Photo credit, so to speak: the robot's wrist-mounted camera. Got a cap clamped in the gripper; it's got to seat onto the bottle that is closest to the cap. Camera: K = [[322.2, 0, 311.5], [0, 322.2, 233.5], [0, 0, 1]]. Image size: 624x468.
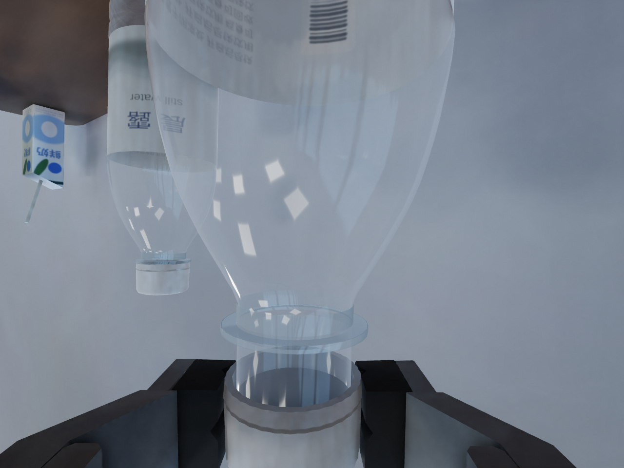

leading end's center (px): (293, 372)
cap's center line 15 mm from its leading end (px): (293, 434)
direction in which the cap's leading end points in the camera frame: [0.01, -1.00, -0.05]
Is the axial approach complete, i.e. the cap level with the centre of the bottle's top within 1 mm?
no
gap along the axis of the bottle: 9.9 mm
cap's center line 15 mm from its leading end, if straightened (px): (292, 436)
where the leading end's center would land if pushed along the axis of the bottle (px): (294, 329)
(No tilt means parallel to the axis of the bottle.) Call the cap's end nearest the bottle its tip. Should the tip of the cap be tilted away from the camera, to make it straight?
Yes
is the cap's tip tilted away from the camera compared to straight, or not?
no
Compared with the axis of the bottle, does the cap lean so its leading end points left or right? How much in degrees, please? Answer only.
left, 0.9°
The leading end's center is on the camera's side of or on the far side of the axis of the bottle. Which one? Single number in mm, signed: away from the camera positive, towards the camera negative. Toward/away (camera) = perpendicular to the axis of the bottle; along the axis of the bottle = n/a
-0.1
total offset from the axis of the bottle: 0.2 mm
